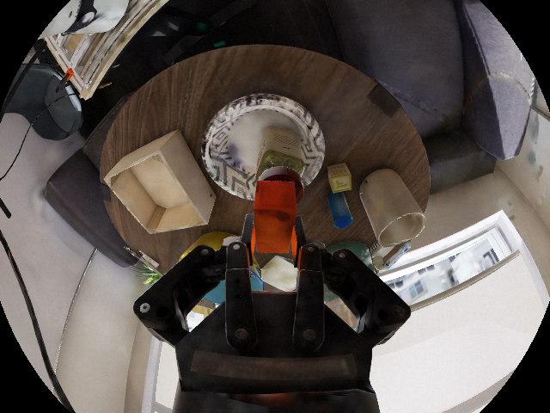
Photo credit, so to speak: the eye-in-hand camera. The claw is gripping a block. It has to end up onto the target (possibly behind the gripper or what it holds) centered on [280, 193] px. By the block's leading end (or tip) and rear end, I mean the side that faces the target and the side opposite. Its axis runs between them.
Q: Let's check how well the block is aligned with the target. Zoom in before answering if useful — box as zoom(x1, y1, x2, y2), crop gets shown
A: zoom(240, 150, 340, 250)
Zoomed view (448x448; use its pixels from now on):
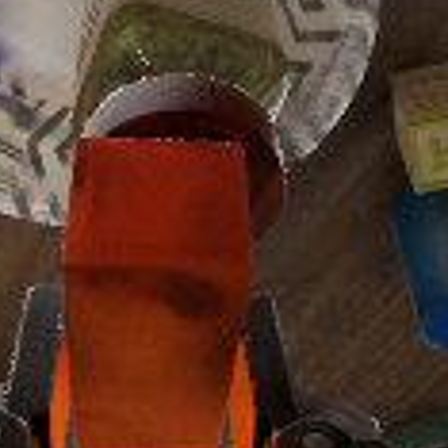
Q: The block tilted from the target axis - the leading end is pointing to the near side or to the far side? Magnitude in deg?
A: near side, 4.8°
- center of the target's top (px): (180, 195)
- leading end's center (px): (153, 252)
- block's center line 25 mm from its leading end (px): (151, 360)
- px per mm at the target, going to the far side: 3.7
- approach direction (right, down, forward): [0.00, -0.69, 0.72]
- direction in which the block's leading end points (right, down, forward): [0.01, -0.75, 0.66]
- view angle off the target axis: 40.3°
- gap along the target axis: 16.9 mm
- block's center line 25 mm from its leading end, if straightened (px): (152, 353)
